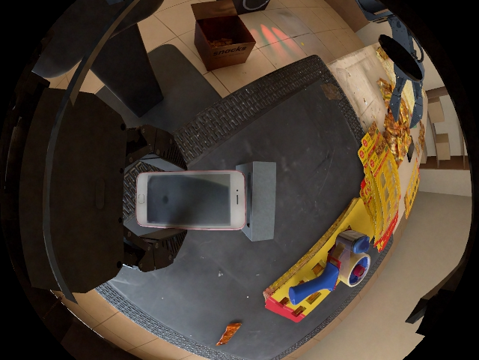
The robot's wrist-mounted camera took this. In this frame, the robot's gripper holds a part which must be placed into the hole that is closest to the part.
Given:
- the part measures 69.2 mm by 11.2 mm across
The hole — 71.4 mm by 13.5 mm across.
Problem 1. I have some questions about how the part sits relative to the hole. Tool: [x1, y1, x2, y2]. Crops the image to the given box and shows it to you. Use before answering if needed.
[100, 140, 290, 330]
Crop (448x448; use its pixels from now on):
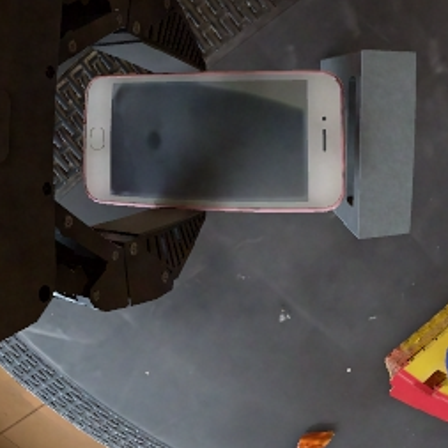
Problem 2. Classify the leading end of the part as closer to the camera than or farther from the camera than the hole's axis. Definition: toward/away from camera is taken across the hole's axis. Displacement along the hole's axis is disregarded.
Closer
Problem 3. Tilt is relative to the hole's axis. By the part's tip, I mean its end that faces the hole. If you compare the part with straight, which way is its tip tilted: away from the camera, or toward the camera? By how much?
Toward the camera, 12 degrees
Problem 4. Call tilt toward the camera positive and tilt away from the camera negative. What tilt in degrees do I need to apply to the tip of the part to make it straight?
-12°
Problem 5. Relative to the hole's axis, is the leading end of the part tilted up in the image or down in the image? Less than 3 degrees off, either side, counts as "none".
none
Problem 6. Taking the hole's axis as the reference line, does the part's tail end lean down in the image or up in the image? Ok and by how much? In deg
Up, 1 degree
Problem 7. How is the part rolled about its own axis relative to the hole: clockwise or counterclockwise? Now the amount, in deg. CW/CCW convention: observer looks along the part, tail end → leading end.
Counterclockwise, 10 degrees
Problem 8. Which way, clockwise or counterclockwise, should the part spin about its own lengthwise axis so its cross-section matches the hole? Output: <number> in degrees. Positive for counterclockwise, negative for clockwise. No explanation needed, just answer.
-10
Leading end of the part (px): (344, 140)
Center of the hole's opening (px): (350, 142)
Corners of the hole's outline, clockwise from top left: (348, 77), (355, 76), (353, 208), (346, 201)
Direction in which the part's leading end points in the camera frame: [1.00, -0.01, 0.05]
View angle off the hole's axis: 72 degrees
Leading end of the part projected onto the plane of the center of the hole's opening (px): (362, 139)
